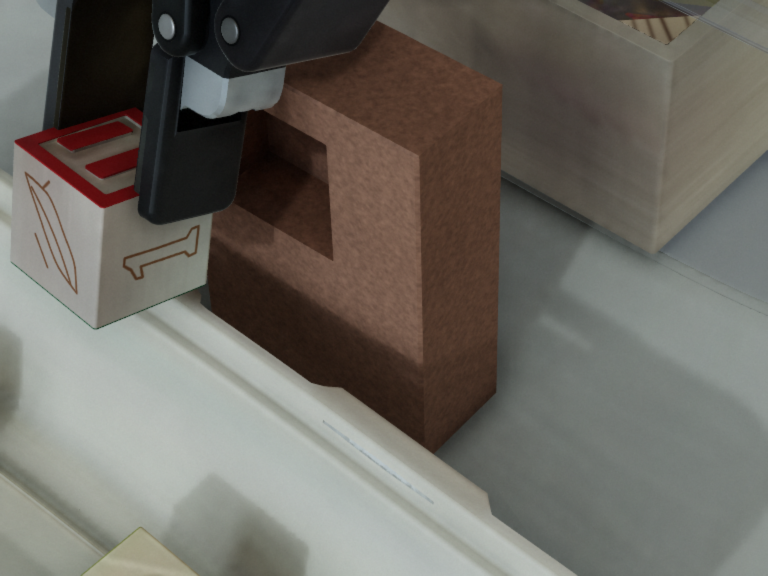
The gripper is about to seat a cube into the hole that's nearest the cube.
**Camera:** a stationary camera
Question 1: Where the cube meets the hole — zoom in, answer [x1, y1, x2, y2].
[0, 0, 430, 430]
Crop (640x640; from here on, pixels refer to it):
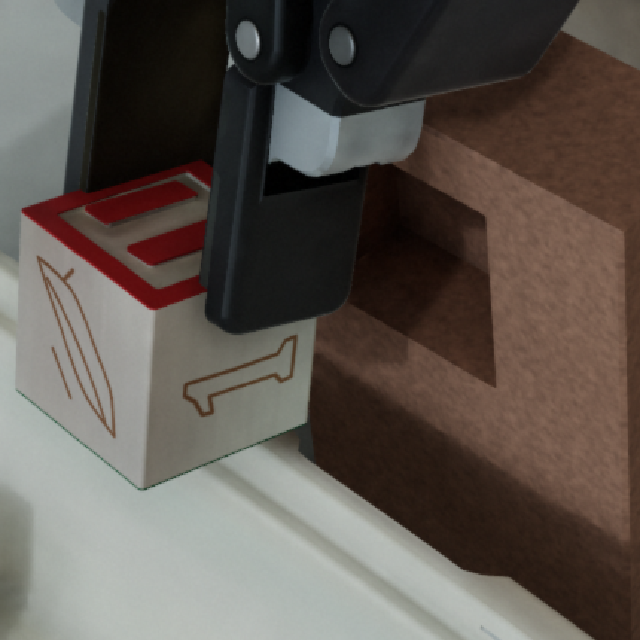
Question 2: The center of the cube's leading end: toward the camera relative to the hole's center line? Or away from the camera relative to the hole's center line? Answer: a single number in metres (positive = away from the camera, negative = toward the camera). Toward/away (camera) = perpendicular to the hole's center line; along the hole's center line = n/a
0.0009
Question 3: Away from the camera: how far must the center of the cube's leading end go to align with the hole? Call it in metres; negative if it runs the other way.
-0.0009
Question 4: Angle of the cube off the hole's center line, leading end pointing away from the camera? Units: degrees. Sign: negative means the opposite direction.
7
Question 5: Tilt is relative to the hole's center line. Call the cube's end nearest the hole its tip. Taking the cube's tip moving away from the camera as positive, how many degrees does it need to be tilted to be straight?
-7°
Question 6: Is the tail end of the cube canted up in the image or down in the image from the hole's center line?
Up
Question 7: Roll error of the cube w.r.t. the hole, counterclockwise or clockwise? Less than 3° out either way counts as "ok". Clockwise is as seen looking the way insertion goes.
ok
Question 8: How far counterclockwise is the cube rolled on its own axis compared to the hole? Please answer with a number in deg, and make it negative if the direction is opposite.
2
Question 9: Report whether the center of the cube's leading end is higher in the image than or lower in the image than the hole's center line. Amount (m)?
Higher, 0.0097 m
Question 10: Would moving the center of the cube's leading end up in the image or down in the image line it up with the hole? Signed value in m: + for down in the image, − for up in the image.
0.0097
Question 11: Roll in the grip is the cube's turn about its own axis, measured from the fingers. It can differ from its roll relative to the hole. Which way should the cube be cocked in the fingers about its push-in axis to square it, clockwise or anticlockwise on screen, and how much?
anticlockwise, 2°
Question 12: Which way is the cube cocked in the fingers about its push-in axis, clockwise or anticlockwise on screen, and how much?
clockwise, 2°
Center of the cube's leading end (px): (250, 288)
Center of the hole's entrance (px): (400, 253)
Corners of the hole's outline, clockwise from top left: (302, 114), (485, 215), (496, 389), (323, 287)
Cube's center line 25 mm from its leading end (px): (108, 340)
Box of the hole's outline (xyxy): [302, 114, 496, 389]
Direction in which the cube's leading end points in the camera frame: [0.72, -0.32, 0.62]
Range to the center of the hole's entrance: 45.8 cm
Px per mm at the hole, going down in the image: 6.9
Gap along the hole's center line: 0.0225 m
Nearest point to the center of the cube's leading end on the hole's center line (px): (295, 339)
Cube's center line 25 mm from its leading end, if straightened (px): (125, 387)
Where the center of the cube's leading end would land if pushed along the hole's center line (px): (356, 203)
